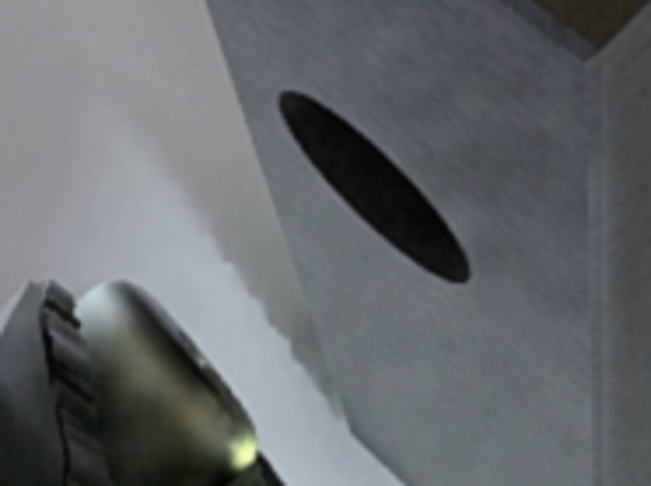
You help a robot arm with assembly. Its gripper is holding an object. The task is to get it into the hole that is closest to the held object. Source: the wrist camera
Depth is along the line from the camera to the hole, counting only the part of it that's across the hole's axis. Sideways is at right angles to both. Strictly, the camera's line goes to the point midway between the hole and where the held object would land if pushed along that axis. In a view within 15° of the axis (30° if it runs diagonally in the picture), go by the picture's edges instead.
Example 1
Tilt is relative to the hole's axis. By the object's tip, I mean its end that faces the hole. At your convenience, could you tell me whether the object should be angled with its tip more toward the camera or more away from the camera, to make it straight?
Away
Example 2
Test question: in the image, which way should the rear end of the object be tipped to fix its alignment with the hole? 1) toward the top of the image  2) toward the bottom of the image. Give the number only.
2
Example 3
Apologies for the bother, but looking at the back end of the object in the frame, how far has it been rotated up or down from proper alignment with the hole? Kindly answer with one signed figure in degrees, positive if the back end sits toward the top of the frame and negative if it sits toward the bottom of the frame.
+4.0°
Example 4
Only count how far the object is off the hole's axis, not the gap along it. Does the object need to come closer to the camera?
No.
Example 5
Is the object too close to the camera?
Yes.
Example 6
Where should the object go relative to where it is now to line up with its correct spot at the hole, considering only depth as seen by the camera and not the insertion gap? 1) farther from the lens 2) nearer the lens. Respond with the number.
1
